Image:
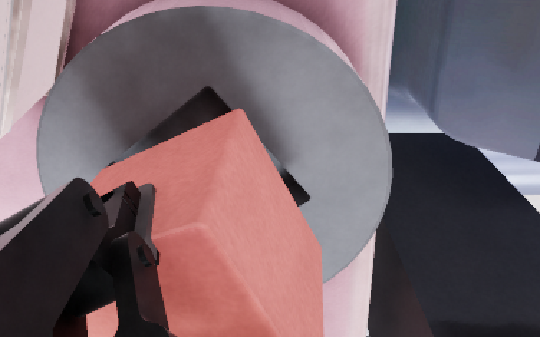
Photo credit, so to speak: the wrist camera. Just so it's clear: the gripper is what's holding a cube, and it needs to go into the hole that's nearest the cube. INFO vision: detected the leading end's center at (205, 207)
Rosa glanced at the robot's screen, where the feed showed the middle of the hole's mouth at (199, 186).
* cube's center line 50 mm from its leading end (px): (175, 295)
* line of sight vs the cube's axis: 37°
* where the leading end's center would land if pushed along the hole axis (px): (211, 171)
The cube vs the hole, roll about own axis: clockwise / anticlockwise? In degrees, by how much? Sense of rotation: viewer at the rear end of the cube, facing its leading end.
clockwise, 11°
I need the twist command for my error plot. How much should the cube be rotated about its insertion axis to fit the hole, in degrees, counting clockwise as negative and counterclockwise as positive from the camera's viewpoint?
11°
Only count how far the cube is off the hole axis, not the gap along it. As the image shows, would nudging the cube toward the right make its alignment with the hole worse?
Yes
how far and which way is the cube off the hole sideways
4 mm right
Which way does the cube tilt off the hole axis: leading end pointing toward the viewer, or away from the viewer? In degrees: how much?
toward, 1°
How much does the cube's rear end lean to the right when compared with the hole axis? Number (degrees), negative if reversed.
-6
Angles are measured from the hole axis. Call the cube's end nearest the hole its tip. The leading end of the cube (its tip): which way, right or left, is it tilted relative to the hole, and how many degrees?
Right, 6°
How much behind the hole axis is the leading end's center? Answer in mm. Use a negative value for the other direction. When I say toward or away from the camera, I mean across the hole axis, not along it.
-10
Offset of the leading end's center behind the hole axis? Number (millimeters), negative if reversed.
-10
